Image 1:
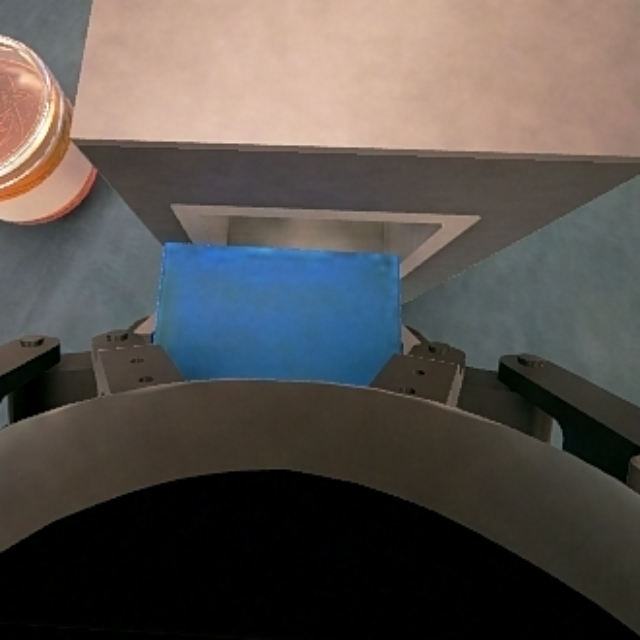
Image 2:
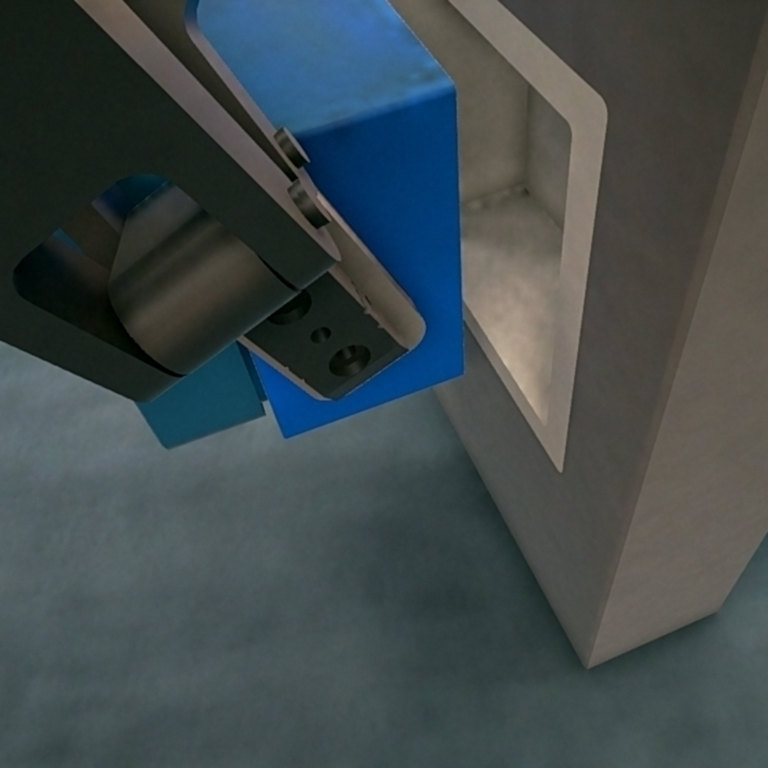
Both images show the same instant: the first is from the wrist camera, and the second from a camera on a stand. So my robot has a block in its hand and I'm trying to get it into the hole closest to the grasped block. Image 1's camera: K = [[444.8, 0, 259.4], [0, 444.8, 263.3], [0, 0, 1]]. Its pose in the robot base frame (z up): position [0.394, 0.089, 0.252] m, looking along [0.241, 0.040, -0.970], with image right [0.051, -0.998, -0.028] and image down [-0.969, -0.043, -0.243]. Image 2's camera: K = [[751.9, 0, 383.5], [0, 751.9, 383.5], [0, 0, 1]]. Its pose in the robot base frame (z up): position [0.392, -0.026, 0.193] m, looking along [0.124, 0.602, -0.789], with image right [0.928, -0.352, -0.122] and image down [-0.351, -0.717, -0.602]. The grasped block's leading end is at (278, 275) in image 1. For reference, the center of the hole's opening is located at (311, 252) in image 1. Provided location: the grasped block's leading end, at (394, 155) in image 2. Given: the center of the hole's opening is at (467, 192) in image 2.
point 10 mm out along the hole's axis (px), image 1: (310, 280)
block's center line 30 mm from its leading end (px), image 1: (273, 368)
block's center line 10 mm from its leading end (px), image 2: (343, 171)
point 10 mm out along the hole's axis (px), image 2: (417, 209)
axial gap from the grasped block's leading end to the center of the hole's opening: 10 mm
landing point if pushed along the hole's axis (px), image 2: (442, 139)
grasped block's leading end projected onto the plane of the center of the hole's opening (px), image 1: (279, 246)

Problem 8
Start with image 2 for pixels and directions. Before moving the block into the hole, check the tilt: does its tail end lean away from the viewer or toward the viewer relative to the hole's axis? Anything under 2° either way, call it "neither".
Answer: neither

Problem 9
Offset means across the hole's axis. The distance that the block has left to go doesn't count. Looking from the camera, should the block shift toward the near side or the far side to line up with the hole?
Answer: Near side

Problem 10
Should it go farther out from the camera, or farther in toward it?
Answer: Farther in toward the camera, 6 mm.

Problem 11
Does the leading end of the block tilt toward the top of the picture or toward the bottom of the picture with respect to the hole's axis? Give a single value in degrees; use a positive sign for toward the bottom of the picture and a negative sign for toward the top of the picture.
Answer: 1

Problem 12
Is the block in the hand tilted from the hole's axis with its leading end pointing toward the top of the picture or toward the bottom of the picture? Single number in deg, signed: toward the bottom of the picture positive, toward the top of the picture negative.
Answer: 1
